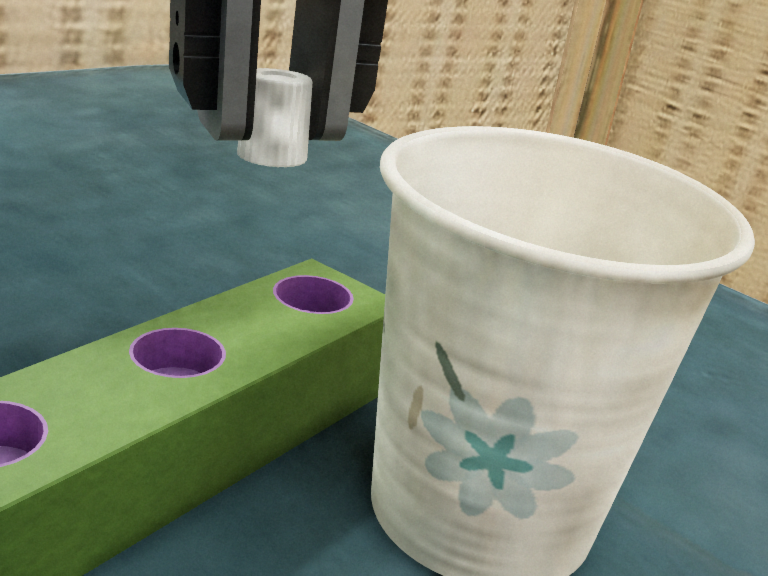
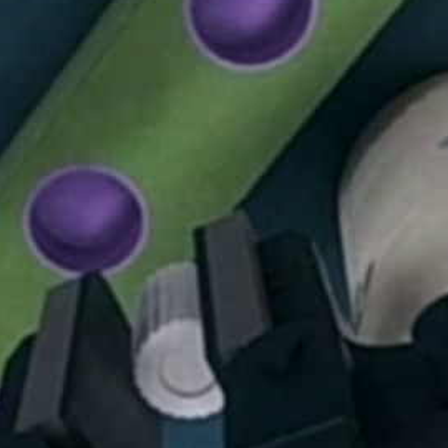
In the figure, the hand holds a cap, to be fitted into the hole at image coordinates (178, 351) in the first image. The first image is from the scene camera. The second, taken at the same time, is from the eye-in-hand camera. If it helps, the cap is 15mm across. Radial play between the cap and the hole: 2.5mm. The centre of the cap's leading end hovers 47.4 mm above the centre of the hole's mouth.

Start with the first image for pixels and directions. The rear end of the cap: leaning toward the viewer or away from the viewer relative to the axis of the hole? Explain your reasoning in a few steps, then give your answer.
If it were straight, the cap would be seen about 71° from end-on
It's seen about 74° from end-on
Its rear end leans 74 - 71 = 3° away from the viewer, so its leading end points toward the viewer
So: Away
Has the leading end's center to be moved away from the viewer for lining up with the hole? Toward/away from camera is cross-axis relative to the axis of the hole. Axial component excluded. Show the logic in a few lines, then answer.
The first image: leading end at (271, 157), hole at (178, 351)
The second image: leading end at (187, 310), hole at (85, 222)
Let g be the gap along the axis, d the offset away from the first image's camera, and s the offset to the right in the first image
s ≈ 16.9 mm
In the first image it looks 42.9 mm out along the axis: 0.85 g + 0.53 d - 0.02 s = 42.9
In the second image it looks 11.0 mm out along the axis: 0.42 g - 0.88 d - 0.22 s = 11.0
Solving: g = 47.2 mm, d = 5.8 mm
So: No
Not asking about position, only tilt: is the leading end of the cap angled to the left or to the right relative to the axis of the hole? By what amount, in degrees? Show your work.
Leading end at (271, 157)
10 mm back along its center line: (275, 112)
If it were straight, that would be at (276, 113)
The difference has a component of 0.9 px to the left
At about 4.75 px/mm, that's 0.9 / 4.75 = 0.2 mm
Its rear end leans asin(0.2 / 10) = 1° that way, so its leading end points to the right
So: Right, 1°
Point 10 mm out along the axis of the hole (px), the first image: (180, 314)
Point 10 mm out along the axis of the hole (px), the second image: (83, 247)
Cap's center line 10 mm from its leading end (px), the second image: (188, 342)
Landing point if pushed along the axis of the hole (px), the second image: (176, 179)
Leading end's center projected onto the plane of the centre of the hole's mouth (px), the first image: (251, 344)
